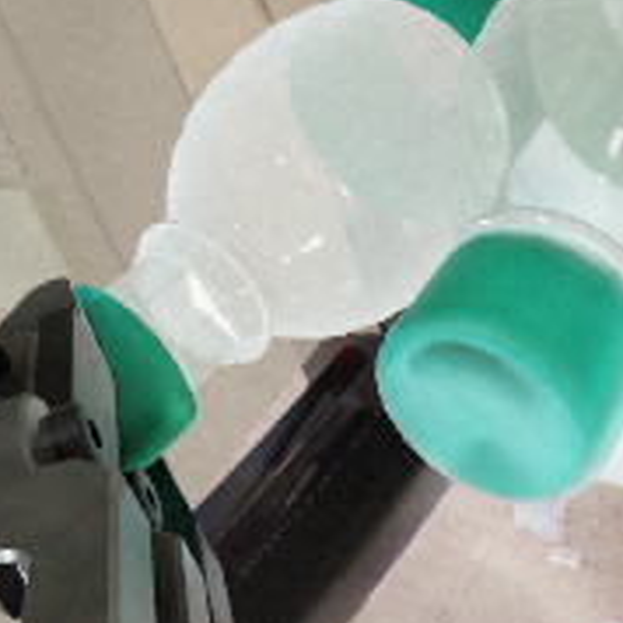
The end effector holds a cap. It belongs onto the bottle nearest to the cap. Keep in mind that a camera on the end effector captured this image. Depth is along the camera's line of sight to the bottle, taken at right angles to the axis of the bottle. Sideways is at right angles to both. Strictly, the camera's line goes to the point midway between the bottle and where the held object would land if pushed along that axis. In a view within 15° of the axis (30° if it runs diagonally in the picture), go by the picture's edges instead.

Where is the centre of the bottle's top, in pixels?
(140, 349)
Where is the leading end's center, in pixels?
(130, 357)
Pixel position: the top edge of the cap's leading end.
(71, 288)
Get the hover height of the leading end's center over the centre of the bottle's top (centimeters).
0.55
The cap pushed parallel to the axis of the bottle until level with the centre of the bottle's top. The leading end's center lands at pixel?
(153, 337)
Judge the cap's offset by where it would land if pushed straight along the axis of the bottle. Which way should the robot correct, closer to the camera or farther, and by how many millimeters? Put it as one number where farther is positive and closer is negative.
+7.4 mm
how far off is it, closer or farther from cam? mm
closer, 7.4 mm
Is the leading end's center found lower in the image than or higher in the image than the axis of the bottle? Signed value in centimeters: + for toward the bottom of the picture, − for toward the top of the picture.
0.00
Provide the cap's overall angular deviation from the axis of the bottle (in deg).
2
